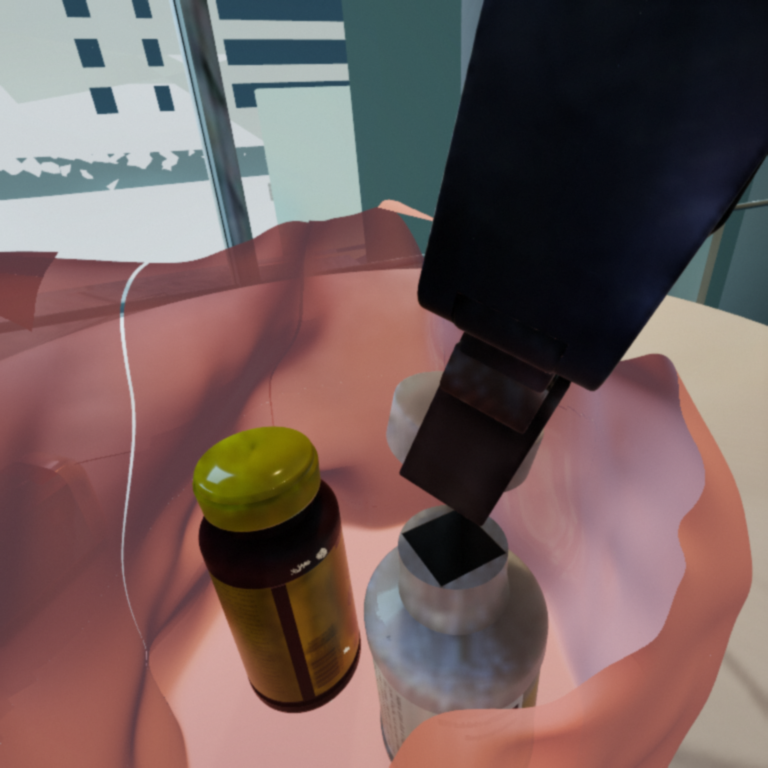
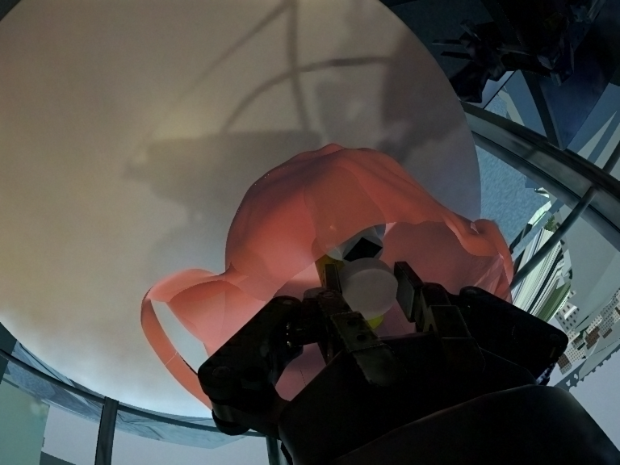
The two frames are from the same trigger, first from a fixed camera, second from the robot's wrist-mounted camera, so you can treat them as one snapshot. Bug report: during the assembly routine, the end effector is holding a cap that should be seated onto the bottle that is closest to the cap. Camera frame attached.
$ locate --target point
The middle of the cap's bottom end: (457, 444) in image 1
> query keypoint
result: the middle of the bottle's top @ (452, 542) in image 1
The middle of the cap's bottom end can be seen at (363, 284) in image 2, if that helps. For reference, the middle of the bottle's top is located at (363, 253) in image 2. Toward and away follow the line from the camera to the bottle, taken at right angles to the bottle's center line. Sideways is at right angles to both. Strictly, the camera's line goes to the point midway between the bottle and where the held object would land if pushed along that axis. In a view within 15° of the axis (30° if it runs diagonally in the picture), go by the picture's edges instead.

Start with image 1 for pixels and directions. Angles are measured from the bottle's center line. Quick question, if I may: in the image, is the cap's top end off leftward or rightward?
It is off 14° rightward.

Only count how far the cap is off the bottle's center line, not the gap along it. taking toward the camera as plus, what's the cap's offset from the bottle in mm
-8.8 mm

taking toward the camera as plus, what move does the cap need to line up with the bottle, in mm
+8.8 mm

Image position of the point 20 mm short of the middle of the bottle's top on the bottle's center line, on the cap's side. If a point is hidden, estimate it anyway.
(451, 487)

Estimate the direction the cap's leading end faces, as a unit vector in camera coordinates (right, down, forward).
[-0.16, 0.87, 0.46]

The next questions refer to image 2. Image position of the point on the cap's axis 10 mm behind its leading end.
(367, 294)

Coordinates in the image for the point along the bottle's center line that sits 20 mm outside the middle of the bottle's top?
(373, 273)

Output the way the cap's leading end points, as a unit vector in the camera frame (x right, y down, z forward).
[-0.07, -0.40, 0.91]

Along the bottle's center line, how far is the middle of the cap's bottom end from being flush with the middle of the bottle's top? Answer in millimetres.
27.3 mm

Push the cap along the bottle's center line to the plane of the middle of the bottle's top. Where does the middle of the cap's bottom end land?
(351, 256)

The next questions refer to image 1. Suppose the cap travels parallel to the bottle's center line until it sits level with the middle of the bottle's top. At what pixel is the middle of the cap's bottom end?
(458, 520)

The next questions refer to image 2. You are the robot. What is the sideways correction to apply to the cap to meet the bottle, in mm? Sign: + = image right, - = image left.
+8.7 mm

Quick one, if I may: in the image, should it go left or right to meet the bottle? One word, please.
right
